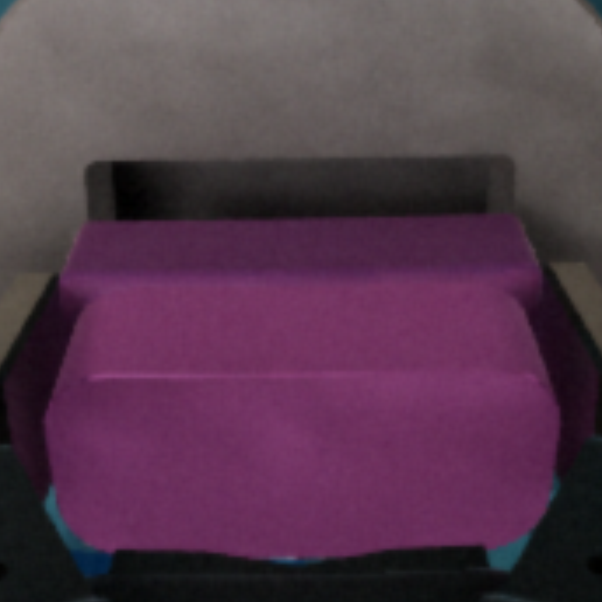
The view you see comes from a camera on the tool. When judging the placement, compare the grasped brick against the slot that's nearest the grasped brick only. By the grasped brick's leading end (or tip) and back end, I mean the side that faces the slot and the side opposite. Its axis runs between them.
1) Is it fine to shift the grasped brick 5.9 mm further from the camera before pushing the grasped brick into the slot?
Not yet. That move goes the wrong way. Tilt the grasped brick's back end 3° nearer to the camera, pivoting on its leading end. Move the grasped brick 5.9 mm nearer to the camera. Then slide it straight in.
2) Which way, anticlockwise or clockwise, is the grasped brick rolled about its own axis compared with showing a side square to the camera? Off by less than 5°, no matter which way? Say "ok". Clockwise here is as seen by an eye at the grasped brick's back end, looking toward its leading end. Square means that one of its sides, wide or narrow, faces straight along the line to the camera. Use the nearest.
ok
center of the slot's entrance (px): (301, 258)
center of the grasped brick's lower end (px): (301, 314)
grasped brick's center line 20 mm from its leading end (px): (301, 388)
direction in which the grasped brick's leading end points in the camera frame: [0.02, -0.36, 0.93]
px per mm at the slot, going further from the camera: 5.8
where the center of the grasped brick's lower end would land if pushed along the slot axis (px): (301, 292)
